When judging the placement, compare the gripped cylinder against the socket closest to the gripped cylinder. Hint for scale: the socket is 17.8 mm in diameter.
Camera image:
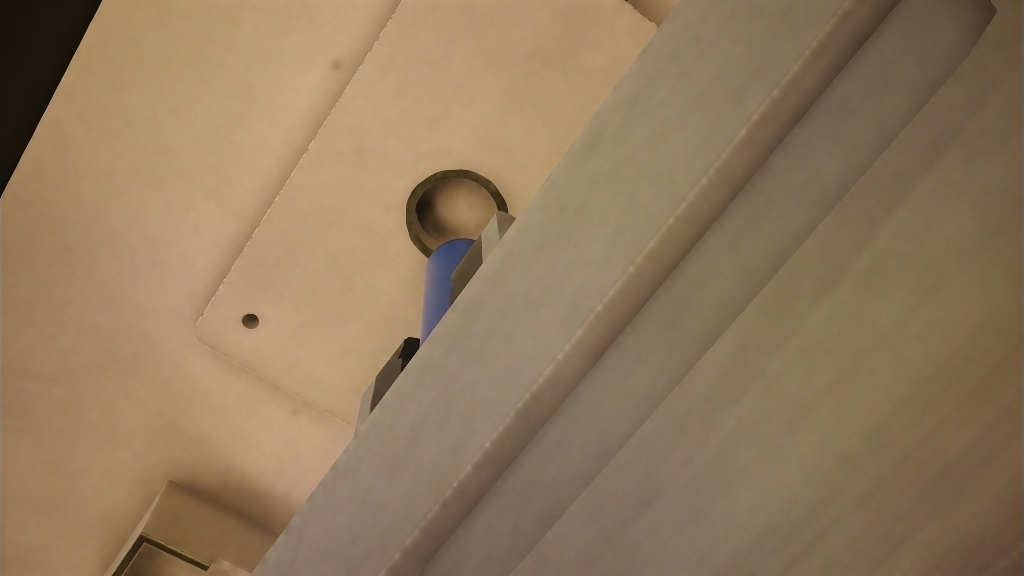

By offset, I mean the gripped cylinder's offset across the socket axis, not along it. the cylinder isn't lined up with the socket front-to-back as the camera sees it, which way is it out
back, away from the camera
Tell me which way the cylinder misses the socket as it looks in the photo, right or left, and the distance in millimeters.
Right, 2 millimeters
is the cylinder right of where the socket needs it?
yes
